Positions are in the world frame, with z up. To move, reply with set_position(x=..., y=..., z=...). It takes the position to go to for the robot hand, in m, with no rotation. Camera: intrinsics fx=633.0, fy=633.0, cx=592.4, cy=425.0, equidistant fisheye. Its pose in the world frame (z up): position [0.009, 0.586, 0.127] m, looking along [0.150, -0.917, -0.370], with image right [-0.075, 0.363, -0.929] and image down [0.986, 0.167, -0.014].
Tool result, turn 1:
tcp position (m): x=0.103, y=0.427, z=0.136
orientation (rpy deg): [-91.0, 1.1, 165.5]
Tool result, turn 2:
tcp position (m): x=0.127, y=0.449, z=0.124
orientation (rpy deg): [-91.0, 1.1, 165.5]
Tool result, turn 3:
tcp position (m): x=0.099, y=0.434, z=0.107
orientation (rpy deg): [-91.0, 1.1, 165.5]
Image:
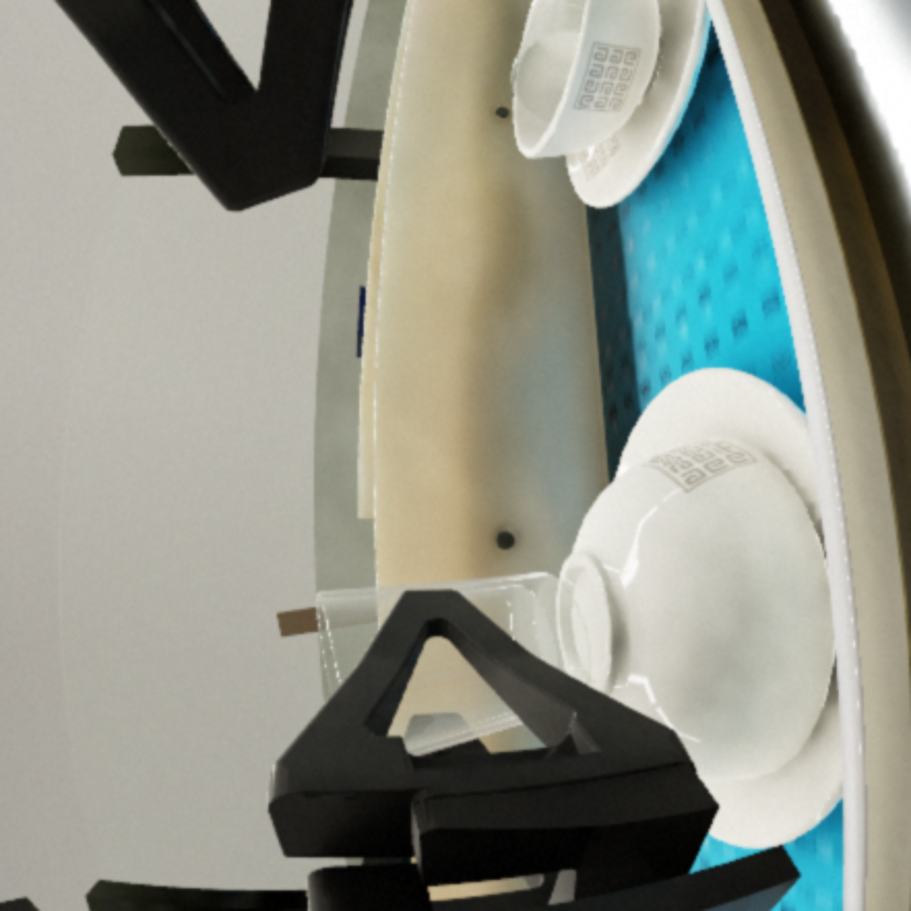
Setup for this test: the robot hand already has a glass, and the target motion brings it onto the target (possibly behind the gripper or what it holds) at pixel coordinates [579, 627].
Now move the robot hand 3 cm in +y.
set_position(x=0.099, y=0.464, z=0.107)
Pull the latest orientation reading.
[-91.0, 1.1, 165.5]
